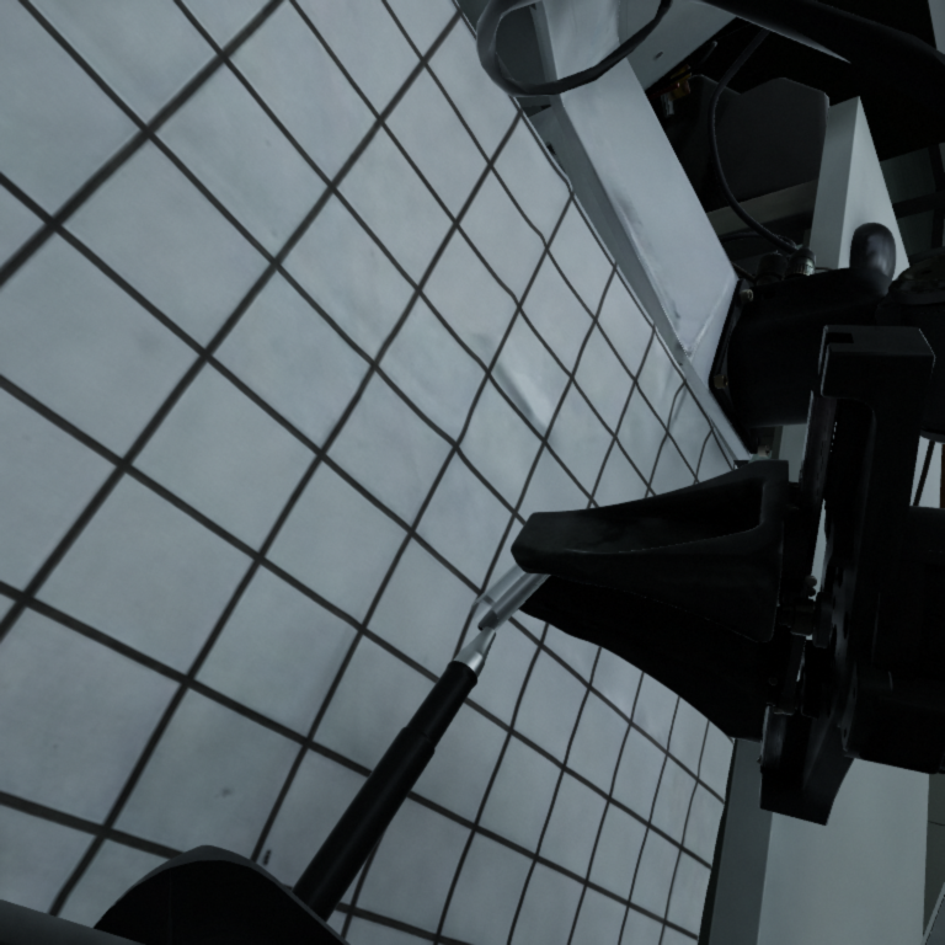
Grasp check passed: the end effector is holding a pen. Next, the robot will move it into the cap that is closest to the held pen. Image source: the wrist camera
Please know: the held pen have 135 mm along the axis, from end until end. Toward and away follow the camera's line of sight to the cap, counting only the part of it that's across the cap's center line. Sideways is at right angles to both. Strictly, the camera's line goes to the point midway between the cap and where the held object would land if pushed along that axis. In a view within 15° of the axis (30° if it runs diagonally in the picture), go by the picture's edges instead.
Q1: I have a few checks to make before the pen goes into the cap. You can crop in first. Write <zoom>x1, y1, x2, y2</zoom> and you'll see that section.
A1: <zoom>390, 580, 540, 730</zoom>
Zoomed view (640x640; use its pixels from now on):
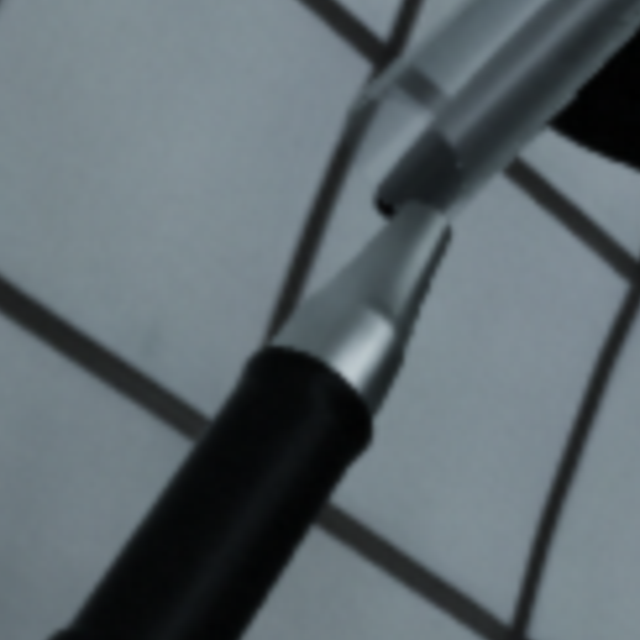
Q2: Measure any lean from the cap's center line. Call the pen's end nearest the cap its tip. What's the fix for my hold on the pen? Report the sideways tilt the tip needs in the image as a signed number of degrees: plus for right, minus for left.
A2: 9°
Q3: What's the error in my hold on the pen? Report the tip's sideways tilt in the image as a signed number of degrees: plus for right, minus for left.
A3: -9°
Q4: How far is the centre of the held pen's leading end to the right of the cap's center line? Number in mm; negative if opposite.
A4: 3.7
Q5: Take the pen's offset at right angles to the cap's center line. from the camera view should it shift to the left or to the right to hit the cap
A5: to the left
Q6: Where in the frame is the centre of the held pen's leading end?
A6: (428, 219)
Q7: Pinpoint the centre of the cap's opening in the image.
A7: (404, 159)
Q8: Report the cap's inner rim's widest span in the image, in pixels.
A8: 141 px
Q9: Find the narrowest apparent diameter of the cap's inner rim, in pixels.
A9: 84 px
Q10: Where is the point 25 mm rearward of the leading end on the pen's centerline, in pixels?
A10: (227, 523)
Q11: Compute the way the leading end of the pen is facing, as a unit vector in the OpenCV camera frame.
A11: [0.47, -0.52, 0.71]
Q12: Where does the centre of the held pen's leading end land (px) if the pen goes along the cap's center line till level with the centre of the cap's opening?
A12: (459, 188)
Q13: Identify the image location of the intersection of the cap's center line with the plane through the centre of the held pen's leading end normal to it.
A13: (373, 190)
